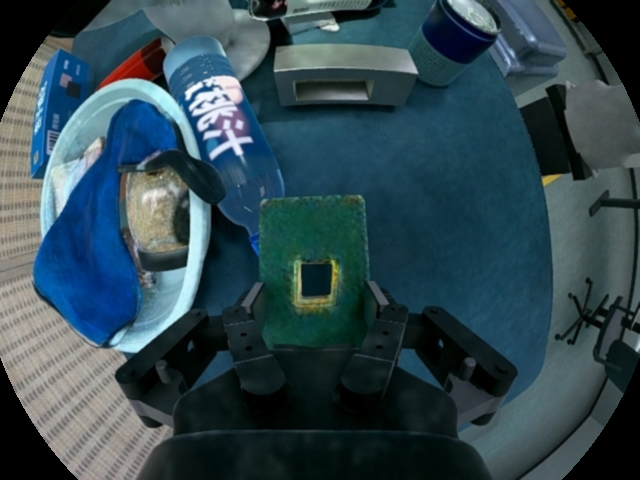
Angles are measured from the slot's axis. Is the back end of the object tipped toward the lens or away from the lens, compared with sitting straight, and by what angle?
Away from the lens, 5°
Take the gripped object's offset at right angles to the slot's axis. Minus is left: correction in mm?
22.6 mm
